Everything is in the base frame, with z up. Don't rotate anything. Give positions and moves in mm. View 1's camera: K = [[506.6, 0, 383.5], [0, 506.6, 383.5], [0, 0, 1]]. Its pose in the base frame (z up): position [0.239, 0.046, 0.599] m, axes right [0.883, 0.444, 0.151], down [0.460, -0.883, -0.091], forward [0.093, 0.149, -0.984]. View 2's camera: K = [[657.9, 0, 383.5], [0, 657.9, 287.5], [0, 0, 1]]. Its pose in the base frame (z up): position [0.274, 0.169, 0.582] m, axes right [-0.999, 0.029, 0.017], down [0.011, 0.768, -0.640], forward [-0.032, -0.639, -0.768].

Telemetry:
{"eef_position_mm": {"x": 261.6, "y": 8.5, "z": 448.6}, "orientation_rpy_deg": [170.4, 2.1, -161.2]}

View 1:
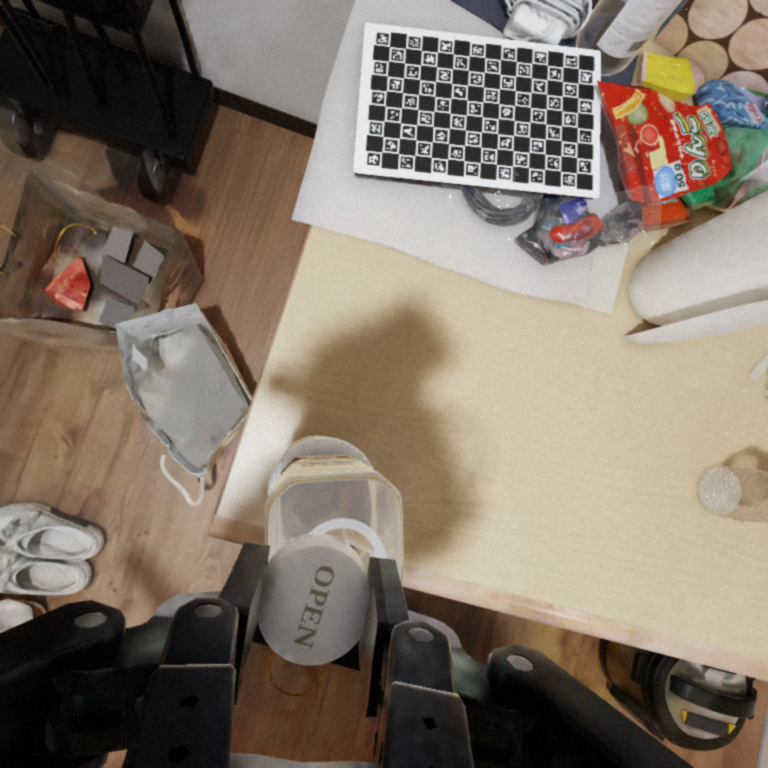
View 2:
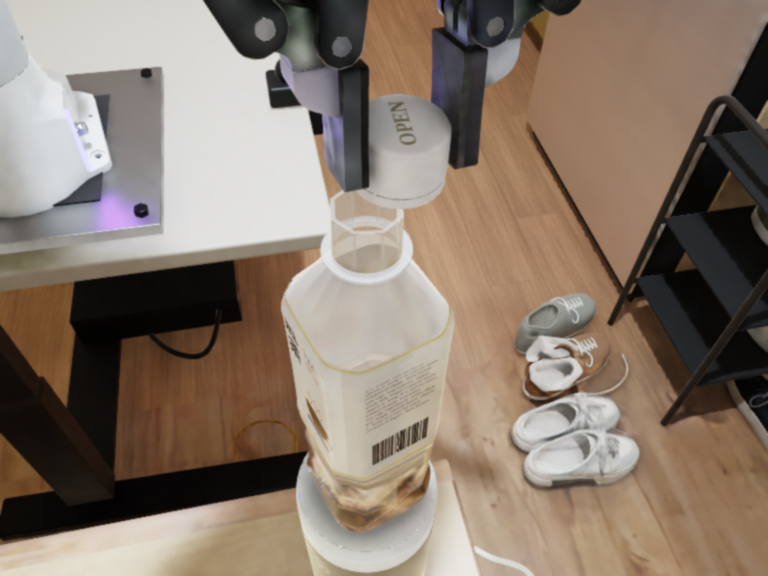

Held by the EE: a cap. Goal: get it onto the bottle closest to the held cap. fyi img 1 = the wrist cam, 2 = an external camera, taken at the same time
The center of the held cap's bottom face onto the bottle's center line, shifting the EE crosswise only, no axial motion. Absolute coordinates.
{"x": 271.3, "y": 11.4, "z": 448.6}
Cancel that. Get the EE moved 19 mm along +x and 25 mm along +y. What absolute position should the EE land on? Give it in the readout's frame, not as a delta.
{"x": 280.6, "y": 33.5, "z": 448.6}
